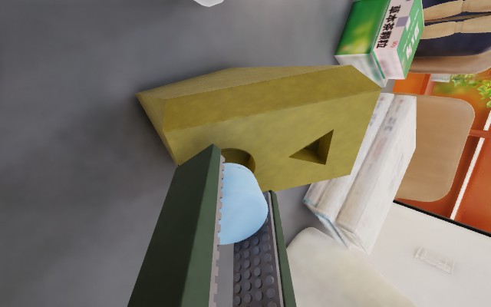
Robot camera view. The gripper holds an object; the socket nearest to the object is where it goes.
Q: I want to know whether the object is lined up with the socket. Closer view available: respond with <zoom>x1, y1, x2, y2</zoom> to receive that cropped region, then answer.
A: <zoom>130, 120, 280, 270</zoom>
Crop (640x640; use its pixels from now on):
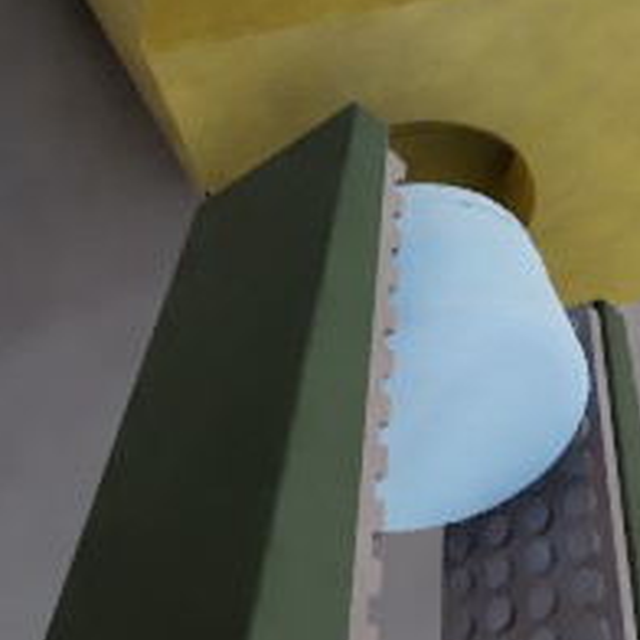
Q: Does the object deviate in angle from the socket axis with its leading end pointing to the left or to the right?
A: left
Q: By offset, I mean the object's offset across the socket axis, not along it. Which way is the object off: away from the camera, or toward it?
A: toward
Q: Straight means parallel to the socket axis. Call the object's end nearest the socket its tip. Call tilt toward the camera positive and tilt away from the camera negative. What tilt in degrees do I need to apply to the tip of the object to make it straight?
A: +11°
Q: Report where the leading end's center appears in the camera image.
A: (402, 300)
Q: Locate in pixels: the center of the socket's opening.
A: (413, 215)
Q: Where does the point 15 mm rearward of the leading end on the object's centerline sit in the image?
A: (431, 399)
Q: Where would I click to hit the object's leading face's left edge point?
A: (259, 336)
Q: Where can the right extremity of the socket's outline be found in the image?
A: (536, 192)
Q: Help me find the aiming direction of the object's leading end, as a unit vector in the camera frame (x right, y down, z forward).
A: [-0.27, -0.52, 0.81]
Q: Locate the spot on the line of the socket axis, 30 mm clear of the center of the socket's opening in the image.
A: (452, 423)
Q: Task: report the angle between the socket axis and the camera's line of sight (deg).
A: 48°
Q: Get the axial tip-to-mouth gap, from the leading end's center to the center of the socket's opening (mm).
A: 16.9 mm
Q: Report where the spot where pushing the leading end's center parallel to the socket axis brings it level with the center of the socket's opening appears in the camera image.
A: (384, 191)
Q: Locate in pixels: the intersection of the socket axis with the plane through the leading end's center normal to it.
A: (433, 322)
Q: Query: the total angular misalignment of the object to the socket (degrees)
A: 12°
